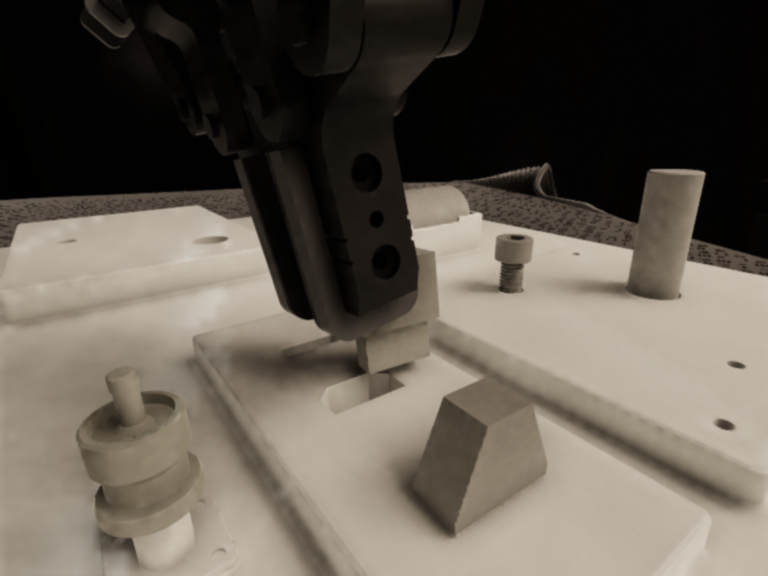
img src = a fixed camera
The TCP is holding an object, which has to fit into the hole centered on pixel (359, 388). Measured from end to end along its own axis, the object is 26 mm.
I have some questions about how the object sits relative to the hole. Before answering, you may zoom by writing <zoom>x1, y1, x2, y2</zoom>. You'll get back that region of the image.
<zoom>230, 290, 480, 540</zoom>
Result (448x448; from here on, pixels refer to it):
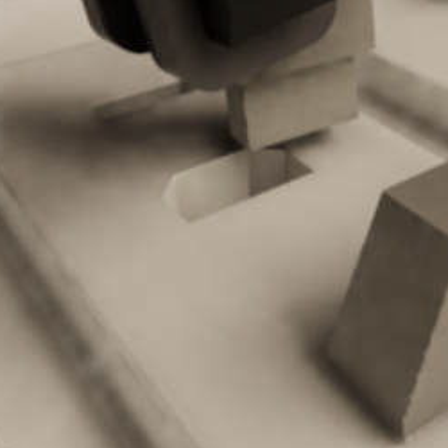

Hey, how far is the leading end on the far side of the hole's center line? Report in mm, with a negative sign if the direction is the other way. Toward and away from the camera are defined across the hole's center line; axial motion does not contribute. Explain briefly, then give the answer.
Leading end at (291, 123), hole at (232, 177)
Gap along the axis ≈ 3.1 mm
Pushed straight in, it lands at (292, 143)
Its miss has a component of 32.1 px away from the camera
Scale that way ≈ 3.97 px/mm
Offset = 32.1 / 3.97 = 8.1 mm
Answer: 8.1

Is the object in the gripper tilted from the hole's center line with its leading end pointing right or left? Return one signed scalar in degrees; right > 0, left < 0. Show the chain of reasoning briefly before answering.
Leading end at (291, 123)
10 mm back along its center line: (284, 55)
If it were straight, that would be at (291, 56)
The difference has a component of 6.2 px left
At about 7.5 px/mm, that's 6.2 / 7.5 = 0.8 mm
Its rear end leans asin(0.8 / 10) = 5° that way, so its leading end points right
Answer: 5

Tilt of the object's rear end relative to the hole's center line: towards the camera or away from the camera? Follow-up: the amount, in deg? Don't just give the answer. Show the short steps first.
Leading end at (291, 123)
10 mm back along its center line: (284, 55)
If it were straight, that would be at (291, 56)
The difference has a component of 2.4 px away from the camera
At about 3.08 px/mm, that's 2.4 / 3.08 = 0.8 mm
Its rear end leans asin(0.8 / 10) = 5° that way, so its leading end points towards the camera
Answer: Away, 5 degrees

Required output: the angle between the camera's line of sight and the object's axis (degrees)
66 degrees

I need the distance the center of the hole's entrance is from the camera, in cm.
10.6 cm
